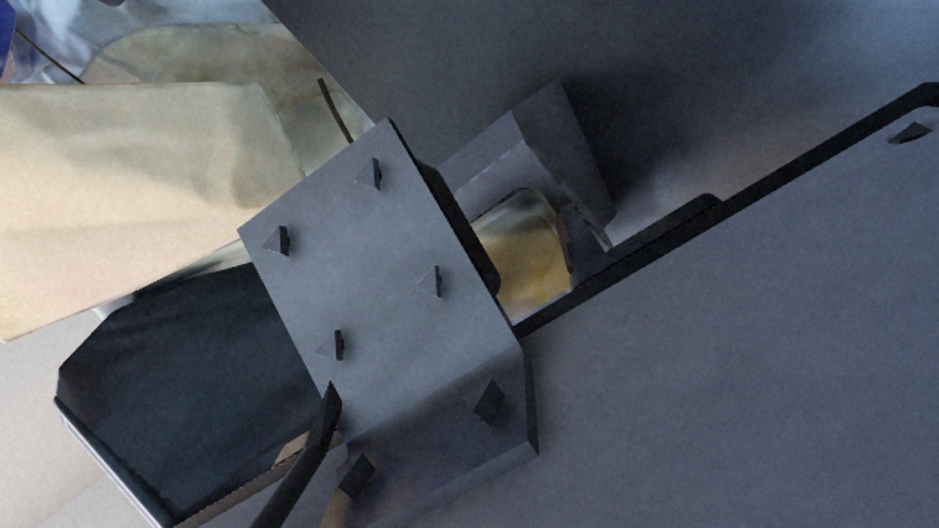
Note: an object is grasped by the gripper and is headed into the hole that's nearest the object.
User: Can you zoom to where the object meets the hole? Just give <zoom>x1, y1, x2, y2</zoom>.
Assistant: <zoom>410, 120, 690, 400</zoom>
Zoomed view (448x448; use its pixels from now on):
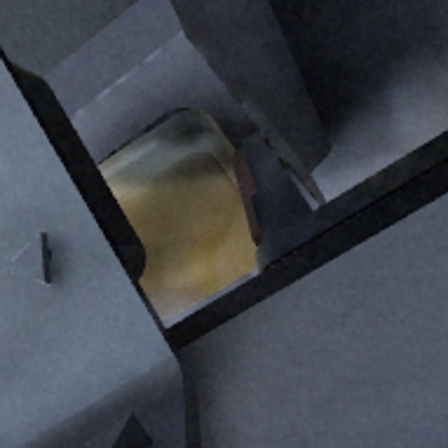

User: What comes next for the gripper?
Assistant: Tilt the object's tail end 3.0° away from the camera, pivoting on its leading end. Twist it 3.6° counterclockwise, as seen from its tail end. Shift the object 1.1 mm left and 2.2 mm away from the camera. Then push it straight in.

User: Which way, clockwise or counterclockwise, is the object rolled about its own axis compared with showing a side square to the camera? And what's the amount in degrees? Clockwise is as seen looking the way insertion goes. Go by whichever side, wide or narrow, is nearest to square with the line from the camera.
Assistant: counterclockwise, 19.5°
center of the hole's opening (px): (166, 206)
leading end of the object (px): (171, 205)
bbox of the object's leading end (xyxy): [55, 96, 284, 301]
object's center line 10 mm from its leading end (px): (178, 230)
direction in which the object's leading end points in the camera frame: [-0.06, -0.51, 0.86]
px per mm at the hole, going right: 4.9
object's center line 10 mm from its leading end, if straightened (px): (180, 232)
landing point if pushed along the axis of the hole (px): (169, 196)
